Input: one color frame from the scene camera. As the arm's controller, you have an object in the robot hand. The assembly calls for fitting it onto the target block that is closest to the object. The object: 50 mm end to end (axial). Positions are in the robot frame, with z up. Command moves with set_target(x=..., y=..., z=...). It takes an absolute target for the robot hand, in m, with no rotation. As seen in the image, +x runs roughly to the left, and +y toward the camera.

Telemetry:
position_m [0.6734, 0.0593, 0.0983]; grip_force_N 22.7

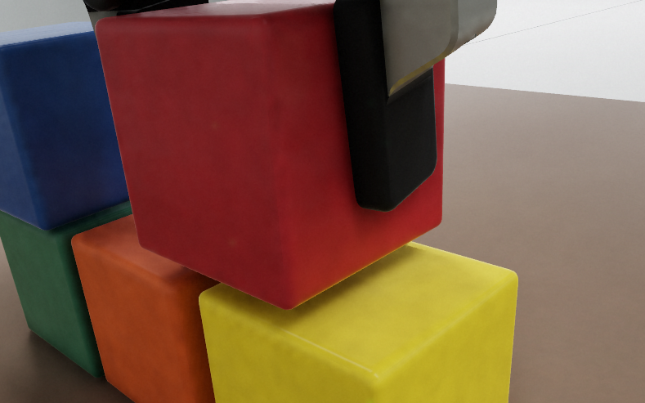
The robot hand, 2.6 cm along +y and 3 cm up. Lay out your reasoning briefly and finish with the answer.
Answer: Now at [0.6734, 0.0593, 0.0983]
Move by [0.0000, 0.0260, 0.0300]
x: 0.6734 + 0.0000 = 0.6734
y: 0.0593 + 0.0260 = 0.0853
z: 0.0983 + 0.0300 = 0.1283
Final answer: set_target(x=0.6734, y=0.0853, z=0.1283)
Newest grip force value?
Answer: 22.7 N
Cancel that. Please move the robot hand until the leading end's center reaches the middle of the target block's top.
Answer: set_target(x=0.6607, y=0.0718, z=0.0921)
